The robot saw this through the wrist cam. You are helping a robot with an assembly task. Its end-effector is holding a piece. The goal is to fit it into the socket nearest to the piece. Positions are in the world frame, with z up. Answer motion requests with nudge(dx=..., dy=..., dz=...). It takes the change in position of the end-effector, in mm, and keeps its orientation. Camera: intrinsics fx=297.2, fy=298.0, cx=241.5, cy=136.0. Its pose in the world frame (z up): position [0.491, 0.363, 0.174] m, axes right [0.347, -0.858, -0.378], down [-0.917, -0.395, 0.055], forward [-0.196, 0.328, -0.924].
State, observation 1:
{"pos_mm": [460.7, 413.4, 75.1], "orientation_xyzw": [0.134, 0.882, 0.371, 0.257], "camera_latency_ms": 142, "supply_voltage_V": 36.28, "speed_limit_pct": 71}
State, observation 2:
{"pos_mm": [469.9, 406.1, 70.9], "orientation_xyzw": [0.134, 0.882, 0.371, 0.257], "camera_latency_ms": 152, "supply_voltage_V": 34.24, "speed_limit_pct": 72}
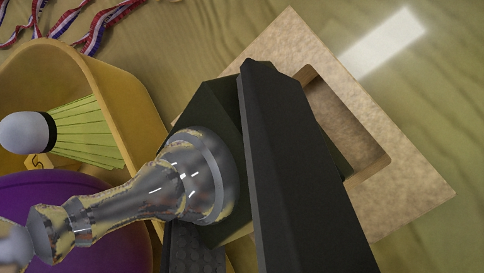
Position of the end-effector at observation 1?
[460.7, 413.4, 75.1]

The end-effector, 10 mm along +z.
nudge(dx=0.0, dy=0.0, dz=10.0)

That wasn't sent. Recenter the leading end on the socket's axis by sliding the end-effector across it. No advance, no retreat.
nudge(dx=4.2, dy=-9.6, dz=0.0)
